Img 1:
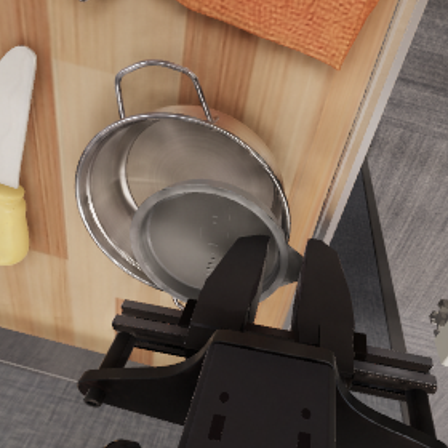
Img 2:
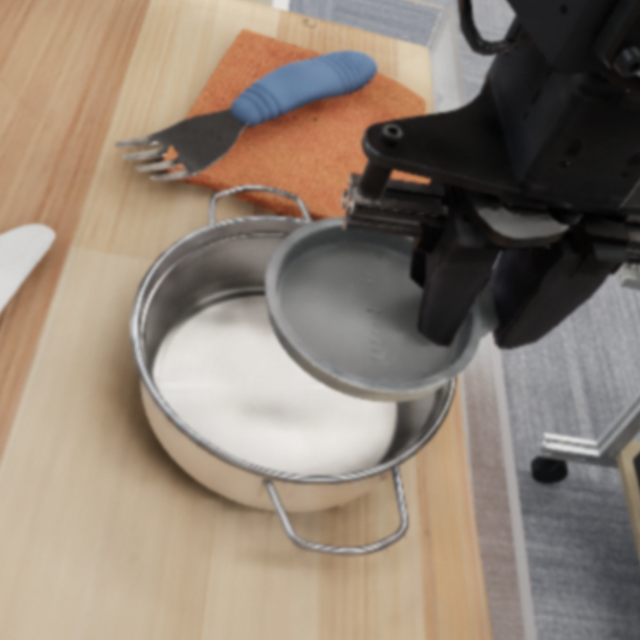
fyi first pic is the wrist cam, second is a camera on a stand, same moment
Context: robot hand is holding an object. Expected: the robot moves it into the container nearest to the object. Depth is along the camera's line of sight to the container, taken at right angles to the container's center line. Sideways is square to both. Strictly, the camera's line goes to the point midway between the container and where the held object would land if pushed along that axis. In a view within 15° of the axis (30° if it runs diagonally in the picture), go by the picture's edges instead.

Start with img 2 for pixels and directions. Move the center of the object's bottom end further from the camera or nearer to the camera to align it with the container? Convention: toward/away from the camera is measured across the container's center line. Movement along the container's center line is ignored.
nearer

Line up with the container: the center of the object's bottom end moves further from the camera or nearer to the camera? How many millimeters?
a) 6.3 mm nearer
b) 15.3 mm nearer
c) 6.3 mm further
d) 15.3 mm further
a

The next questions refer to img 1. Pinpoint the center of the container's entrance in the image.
(180, 219)

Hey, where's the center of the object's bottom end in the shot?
(212, 241)

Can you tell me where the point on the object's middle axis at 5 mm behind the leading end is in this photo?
(209, 249)

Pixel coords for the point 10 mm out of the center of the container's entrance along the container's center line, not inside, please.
(173, 232)

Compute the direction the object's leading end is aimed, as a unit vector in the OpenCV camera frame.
[0.14, -0.52, 0.84]

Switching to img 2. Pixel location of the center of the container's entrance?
(302, 331)

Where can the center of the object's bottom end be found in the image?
(369, 314)

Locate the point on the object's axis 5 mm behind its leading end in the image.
(374, 303)

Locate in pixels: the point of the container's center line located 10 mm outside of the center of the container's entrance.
(310, 310)

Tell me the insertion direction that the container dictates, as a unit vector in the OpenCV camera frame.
[-0.29, 0.67, 0.68]

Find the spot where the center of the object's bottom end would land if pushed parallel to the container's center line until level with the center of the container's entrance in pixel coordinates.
(358, 337)

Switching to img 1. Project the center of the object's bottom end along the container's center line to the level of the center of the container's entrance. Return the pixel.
(219, 226)
